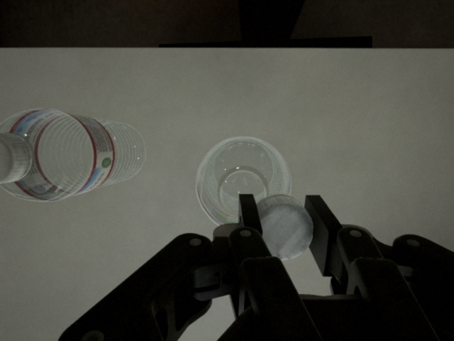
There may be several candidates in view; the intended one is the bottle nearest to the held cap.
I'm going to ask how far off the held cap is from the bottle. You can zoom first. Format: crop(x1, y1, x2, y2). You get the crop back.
crop(180, 130, 360, 310)
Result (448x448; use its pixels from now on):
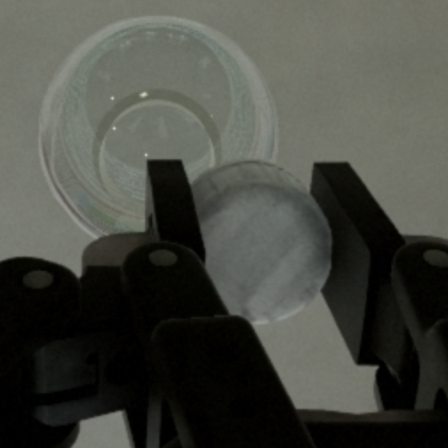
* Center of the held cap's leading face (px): [245, 227]
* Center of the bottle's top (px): [157, 153]
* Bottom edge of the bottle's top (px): [156, 218]
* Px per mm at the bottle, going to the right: 4.4
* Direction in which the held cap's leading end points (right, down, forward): [-0.03, -0.21, 0.98]
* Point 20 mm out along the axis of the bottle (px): [156, 167]
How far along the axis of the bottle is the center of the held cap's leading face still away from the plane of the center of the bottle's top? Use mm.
Unclear when looking along the axis: about 16 to 36 mm. A look from the side would settle it.
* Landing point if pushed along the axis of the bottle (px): [233, 202]
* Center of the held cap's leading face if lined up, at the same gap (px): [156, 171]
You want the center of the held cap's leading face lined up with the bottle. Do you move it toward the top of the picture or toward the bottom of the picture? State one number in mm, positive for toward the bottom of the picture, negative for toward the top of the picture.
-11
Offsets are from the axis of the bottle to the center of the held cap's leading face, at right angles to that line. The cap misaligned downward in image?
Yes
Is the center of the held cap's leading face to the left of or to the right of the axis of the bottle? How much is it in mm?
17 mm right
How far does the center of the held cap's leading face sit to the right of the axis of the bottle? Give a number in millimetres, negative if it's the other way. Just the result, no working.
17
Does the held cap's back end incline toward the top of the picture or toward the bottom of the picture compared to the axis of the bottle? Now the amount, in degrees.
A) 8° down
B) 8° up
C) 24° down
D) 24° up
A
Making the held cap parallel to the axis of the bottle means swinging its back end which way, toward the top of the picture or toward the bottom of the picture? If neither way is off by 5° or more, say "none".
Up
